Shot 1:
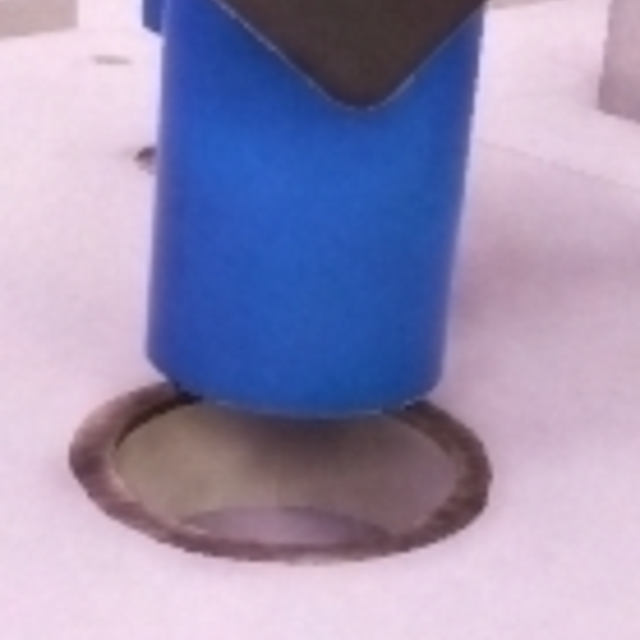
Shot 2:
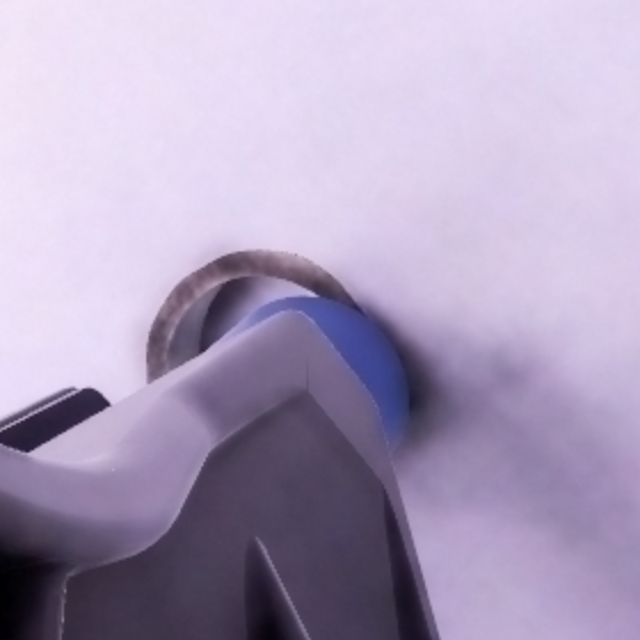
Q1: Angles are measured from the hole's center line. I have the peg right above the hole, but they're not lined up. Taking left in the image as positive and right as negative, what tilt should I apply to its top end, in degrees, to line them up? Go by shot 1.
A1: 1.5°
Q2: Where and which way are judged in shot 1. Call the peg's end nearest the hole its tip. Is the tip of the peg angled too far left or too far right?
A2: Too far left
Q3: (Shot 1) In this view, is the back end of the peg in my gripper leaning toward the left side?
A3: No
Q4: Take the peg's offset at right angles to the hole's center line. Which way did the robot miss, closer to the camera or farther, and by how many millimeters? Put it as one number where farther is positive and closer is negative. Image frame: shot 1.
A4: +5.2 mm
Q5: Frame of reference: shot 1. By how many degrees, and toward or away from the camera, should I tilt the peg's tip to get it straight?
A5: 3.3 degrees, away from the camera.
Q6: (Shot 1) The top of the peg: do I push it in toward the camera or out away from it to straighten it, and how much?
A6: In toward the camera, 3.3 degrees
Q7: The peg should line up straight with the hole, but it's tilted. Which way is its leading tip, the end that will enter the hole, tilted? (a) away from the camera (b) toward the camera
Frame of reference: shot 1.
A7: b
